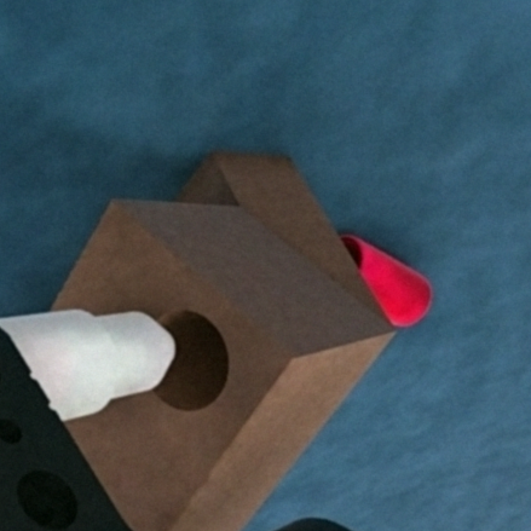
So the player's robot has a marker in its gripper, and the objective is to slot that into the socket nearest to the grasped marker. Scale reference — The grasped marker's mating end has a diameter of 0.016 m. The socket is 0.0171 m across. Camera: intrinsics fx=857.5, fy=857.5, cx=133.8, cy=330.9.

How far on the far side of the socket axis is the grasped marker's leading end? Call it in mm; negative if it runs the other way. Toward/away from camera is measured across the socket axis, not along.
2.7
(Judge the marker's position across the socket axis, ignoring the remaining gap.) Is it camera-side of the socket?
No.
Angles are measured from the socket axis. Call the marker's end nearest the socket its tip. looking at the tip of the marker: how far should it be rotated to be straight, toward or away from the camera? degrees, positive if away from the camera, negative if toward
+8°
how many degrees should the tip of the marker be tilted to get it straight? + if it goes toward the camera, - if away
-8°
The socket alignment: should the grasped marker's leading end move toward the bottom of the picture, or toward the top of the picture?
down
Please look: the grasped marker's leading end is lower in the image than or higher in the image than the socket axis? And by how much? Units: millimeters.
3.0 mm higher
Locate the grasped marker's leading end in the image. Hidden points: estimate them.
(161, 347)
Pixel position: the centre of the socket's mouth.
(184, 360)
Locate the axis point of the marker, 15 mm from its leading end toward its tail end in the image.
(98, 358)
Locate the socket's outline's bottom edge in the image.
(194, 410)
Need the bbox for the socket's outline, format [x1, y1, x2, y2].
[142, 309, 228, 411]
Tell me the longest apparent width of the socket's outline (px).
102
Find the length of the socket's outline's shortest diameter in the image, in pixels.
85
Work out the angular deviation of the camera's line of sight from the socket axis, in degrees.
33
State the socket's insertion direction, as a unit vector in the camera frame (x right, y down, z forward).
[0.57, -0.09, 0.81]
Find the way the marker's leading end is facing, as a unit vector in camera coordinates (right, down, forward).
[0.67, -0.11, 0.73]
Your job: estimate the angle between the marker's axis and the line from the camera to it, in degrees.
41
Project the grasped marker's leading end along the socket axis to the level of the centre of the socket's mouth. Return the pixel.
(167, 345)
